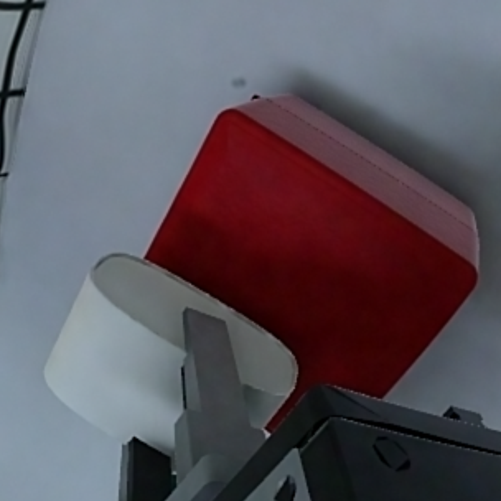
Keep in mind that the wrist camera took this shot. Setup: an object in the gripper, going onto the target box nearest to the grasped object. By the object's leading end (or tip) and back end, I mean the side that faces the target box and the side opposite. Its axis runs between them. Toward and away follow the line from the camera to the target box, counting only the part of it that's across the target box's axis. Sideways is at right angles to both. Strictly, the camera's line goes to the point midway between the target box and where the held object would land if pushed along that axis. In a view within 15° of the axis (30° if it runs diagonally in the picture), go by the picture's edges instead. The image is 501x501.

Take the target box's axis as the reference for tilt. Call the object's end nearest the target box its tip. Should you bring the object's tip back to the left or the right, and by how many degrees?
The right, 9°
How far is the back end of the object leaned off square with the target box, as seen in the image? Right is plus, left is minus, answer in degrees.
9°
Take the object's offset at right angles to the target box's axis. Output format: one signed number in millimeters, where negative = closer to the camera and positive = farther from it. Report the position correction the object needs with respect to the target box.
-21
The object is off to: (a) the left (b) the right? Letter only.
a
